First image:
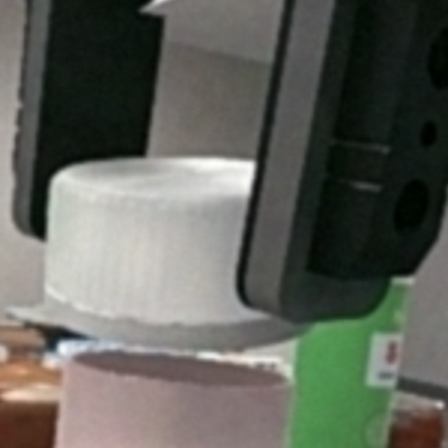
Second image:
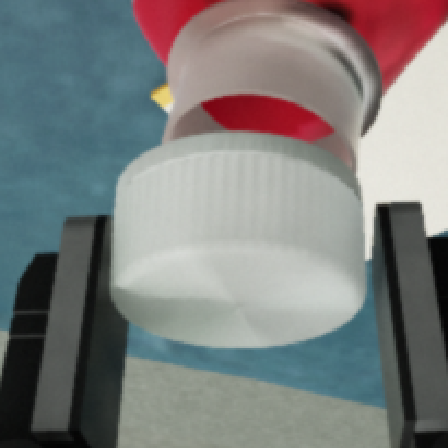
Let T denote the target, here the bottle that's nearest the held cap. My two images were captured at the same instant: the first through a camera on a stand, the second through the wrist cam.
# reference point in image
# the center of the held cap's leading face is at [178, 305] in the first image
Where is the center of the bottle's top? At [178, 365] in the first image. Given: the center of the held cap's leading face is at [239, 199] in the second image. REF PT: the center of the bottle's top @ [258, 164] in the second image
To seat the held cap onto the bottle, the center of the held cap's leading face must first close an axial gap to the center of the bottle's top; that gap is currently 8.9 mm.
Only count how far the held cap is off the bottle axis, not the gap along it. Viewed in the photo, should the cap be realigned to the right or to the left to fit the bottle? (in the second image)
Right
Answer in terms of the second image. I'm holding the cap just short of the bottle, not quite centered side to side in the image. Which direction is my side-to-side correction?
Rightward.
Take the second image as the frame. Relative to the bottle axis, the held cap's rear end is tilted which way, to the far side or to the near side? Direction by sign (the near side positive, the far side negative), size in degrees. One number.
-10.2
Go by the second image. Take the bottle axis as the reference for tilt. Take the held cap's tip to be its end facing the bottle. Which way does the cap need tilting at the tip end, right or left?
Right
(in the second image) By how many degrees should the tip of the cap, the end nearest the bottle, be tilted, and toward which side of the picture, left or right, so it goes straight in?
9.7° to the right
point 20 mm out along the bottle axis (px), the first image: [193, 232]
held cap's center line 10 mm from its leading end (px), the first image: [182, 241]
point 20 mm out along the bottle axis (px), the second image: [241, 255]
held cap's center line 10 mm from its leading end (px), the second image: [239, 252]
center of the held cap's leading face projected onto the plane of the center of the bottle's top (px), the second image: [247, 161]
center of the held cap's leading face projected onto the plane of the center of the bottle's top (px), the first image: [172, 363]
